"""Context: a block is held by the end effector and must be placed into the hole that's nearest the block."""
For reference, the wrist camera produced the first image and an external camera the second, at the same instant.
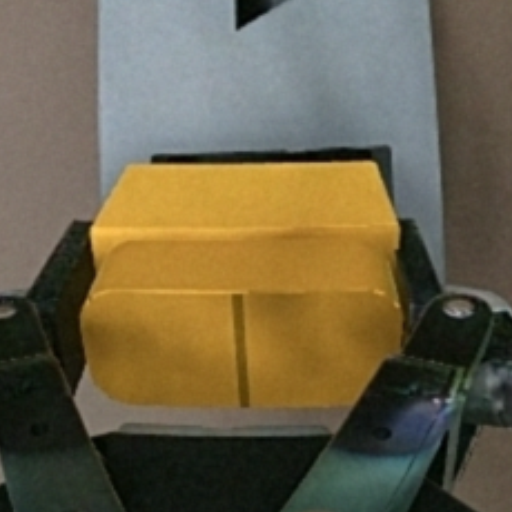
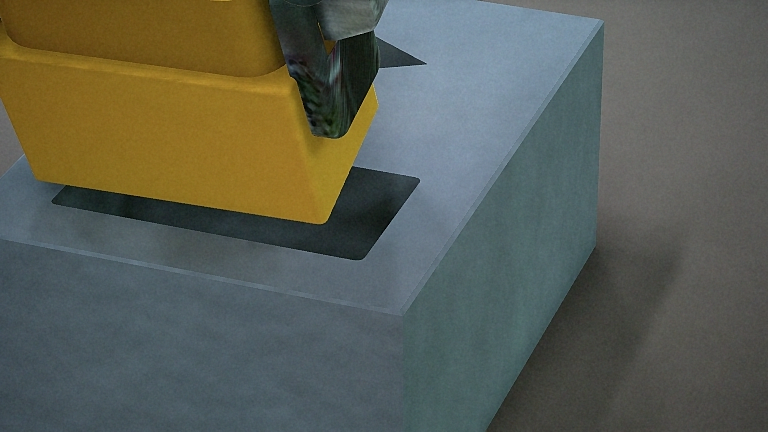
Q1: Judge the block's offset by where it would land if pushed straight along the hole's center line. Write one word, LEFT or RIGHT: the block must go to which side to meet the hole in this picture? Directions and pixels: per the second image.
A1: RIGHT
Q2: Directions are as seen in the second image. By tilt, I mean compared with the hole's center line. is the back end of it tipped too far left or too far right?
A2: left
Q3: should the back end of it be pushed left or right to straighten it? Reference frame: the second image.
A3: right
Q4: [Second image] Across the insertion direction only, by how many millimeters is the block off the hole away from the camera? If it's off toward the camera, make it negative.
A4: +1.2 mm
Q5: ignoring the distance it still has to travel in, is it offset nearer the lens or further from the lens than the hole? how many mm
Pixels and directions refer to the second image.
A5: further from the lens, 1.2 mm
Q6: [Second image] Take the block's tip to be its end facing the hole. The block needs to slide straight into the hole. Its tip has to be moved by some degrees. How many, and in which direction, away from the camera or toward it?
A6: 19 degrees, toward the camera.
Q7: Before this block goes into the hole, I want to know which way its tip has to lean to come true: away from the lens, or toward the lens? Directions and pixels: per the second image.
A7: Toward the lens
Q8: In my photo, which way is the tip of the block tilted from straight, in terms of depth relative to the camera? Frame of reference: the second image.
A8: Away from the camera
